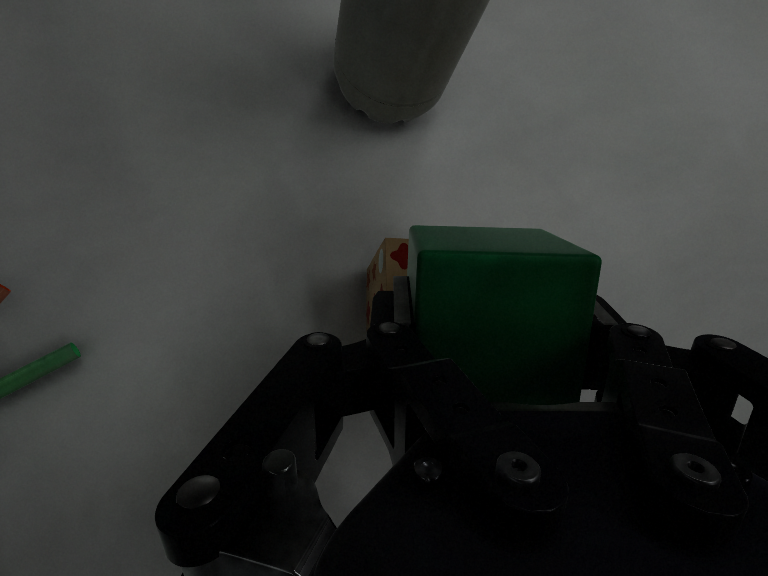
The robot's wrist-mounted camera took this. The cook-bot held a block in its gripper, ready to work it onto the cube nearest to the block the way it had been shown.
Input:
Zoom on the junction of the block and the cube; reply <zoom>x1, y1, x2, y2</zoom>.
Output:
<zoom>310, 120, 640, 450</zoom>
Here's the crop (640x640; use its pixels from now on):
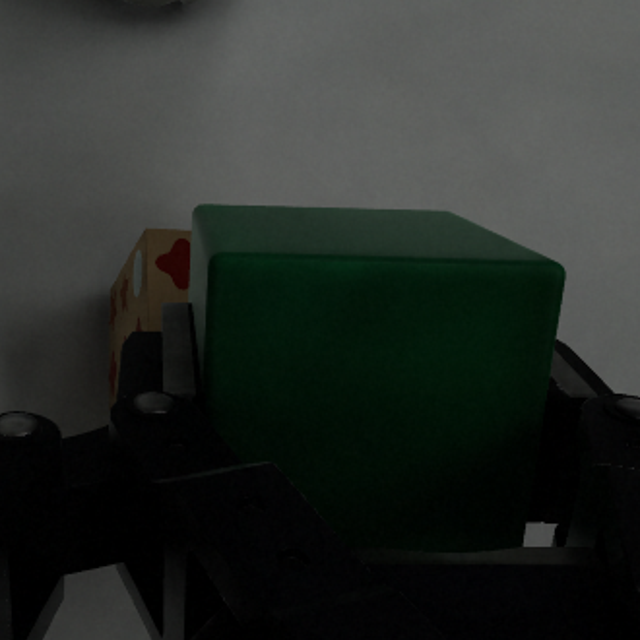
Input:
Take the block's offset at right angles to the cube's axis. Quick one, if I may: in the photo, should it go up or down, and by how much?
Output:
Up, 6 mm
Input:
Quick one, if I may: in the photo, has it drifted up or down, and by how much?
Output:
Down, 6 mm
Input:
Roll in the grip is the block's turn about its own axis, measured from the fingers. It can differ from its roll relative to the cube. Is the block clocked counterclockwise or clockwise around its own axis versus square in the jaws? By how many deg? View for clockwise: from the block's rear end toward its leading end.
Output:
Clockwise, 1.4°
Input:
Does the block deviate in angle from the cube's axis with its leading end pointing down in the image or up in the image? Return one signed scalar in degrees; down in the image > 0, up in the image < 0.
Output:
-29.9
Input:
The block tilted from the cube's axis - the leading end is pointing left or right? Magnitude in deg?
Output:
Right, 10.5°
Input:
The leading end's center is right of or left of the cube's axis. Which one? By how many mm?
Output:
0 mm
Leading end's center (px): (312, 331)
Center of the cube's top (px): (259, 340)
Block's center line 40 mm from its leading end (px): (358, 404)
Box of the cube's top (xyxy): [145, 225, 374, 456]
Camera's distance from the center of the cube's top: 21.1 cm
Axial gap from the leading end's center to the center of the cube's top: 33 mm
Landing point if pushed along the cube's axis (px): (258, 363)
